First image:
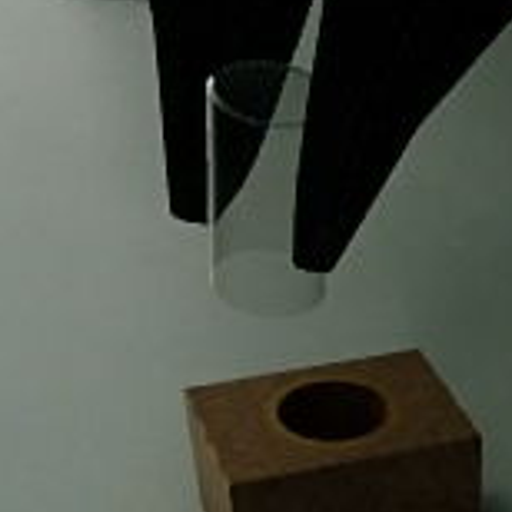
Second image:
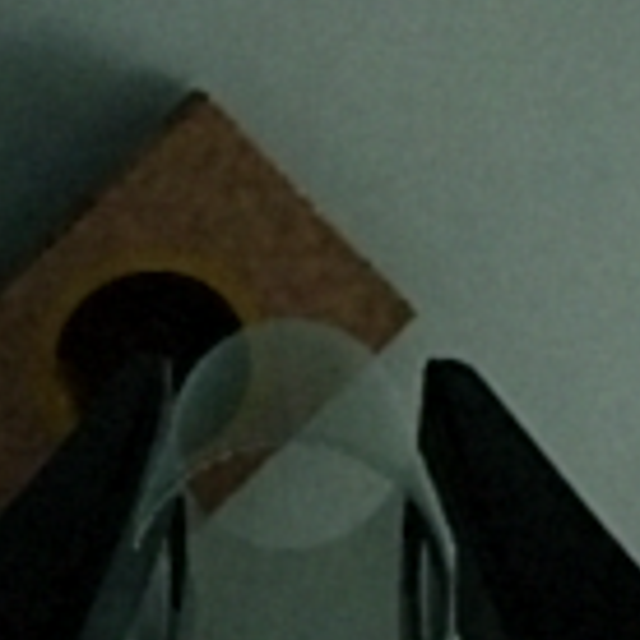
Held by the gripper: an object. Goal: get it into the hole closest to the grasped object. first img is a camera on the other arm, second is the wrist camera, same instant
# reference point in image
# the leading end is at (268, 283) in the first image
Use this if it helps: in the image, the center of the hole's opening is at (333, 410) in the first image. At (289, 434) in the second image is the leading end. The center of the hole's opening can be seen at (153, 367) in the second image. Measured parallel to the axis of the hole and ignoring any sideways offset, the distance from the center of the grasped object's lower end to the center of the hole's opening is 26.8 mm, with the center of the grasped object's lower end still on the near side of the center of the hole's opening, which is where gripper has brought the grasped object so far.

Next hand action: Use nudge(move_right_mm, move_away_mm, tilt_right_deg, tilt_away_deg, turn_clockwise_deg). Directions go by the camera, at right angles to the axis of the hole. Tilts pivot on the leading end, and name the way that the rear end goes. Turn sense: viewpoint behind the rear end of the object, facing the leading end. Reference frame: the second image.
nudge(-12.7, -3.3, 7, 5, 0)
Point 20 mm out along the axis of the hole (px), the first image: (327, 327)
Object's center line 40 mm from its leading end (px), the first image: (271, 94)
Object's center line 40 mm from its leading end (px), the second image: (288, 603)
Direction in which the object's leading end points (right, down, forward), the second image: [0.00, -0.03, 1.00]
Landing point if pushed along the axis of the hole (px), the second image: (258, 364)
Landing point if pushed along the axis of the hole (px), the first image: (279, 396)
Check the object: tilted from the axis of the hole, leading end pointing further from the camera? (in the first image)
Yes
